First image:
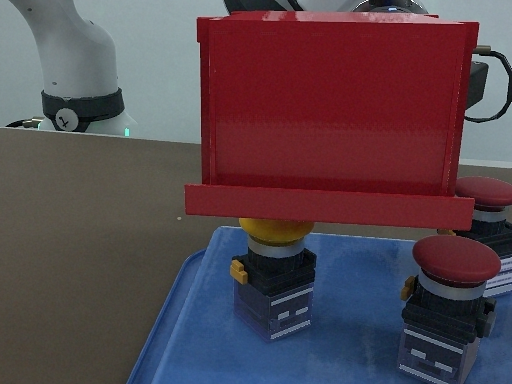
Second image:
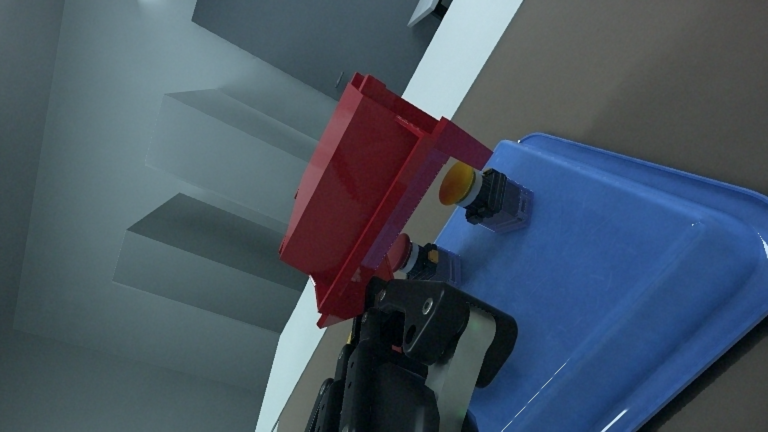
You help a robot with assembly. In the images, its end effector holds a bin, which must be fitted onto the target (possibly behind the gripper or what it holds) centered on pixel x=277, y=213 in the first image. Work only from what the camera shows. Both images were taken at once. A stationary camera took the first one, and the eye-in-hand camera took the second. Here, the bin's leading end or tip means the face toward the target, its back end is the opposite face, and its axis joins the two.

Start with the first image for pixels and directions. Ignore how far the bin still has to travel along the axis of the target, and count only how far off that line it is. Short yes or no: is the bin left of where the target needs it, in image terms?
No
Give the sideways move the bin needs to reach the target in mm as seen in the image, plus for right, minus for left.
-23.1 mm
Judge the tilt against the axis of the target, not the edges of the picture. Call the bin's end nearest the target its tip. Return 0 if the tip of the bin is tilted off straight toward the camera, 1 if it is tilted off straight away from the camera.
0
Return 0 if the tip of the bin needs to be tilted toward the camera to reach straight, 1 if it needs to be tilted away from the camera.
1
